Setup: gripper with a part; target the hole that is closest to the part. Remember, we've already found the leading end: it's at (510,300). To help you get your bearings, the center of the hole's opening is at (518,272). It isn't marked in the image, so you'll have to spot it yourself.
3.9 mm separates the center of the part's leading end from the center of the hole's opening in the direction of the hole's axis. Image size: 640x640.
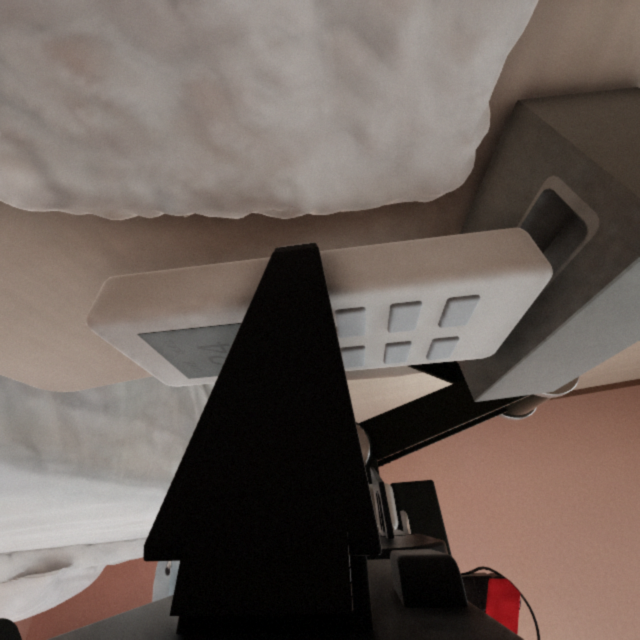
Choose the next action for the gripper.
Tilt the part's back end 5 degrees to the near side, pivoting on its leading end. Shift the part 9.2 mm toward the top of the picture. Then slide it straight in.

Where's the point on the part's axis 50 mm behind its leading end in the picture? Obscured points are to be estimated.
(364,316)

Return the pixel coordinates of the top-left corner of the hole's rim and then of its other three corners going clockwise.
(547,183), (592,229), (497,337), (476,297)

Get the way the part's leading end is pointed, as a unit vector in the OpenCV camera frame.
[0.99, -0.10, -0.07]

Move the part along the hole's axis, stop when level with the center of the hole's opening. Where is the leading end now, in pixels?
(521,299)
